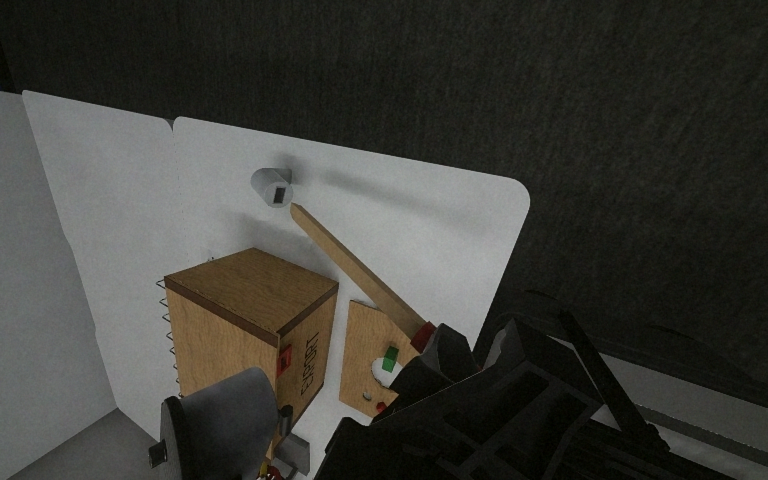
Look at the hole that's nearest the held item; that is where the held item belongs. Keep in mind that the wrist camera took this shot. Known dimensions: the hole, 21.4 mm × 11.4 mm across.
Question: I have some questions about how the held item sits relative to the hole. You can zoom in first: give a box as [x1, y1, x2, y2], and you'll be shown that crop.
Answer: [240, 150, 340, 250]
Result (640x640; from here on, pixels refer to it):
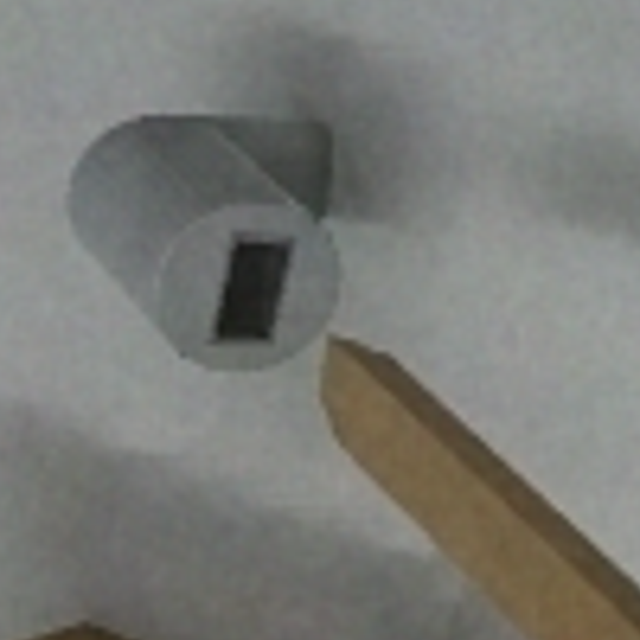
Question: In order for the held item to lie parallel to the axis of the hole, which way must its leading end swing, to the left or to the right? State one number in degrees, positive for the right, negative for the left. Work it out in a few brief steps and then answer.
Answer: Leading end at [328, 365]
50 mm back along its center line: [470, 504]
If it were straight, that would be at [468, 506]
The difference has a component of 3.5 px to the right
At about 6.0 px/mm, that's 3.5 / 6.0 = 0.6 mm
Its back end leans asin(0.6 / 50) = 1° that way, so its leading end points to the left
Answer: +1
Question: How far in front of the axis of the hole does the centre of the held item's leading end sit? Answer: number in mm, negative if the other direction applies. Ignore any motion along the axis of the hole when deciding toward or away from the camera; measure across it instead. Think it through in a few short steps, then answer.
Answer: Leading end at [328, 365], hole at [252, 290]
Gap along the axis ≈ 40.5 mm
Pushed straight in, it lands at [232, 268]
Its miss has a component of 30.6 px toward the viewer
Scale that way ≈ 4.45 px/mm
Offset = 30.6 / 4.45 = 6.9 mm
Answer: +6.9
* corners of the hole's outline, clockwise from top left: [235, 239], [290, 245], [268, 339], [214, 336]
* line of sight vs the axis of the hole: 36°
